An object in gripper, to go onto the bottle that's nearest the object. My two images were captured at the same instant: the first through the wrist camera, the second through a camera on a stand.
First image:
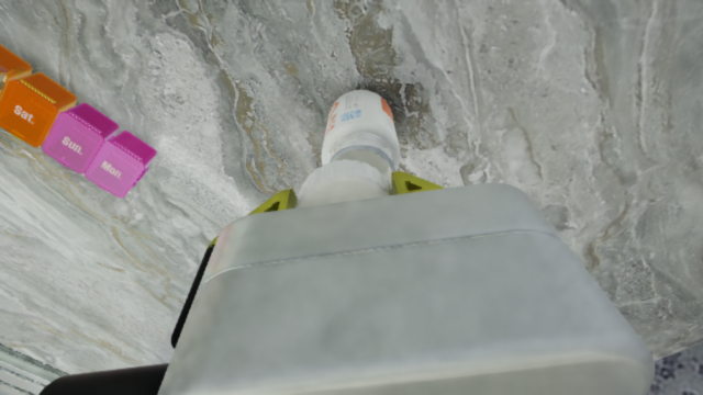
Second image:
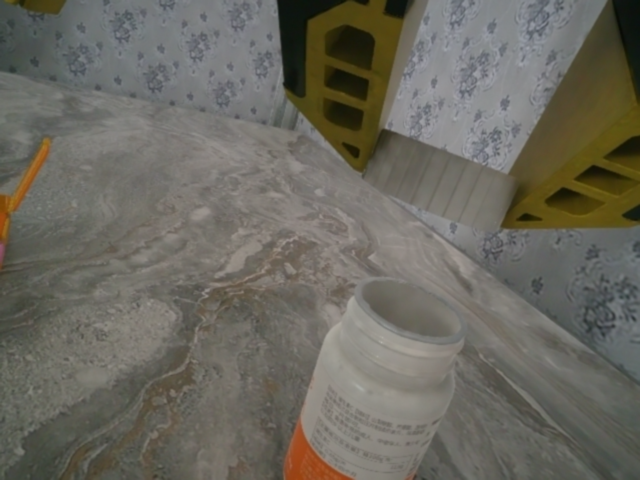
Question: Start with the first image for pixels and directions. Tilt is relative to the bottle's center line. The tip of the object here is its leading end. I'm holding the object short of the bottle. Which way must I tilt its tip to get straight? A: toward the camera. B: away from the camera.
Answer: A
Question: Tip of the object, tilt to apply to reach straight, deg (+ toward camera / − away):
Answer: 7.2°
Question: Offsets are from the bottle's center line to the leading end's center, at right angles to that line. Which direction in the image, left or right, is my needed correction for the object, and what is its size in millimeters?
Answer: Right, 6 mm
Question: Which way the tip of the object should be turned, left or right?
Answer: It should be turned to the right.
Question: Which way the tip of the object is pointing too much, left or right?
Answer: It points too much to the left.
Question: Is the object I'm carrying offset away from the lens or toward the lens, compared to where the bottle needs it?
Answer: It's offset toward the lens.
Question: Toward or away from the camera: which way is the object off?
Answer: Toward the camera
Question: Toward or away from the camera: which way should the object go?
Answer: Away from the camera
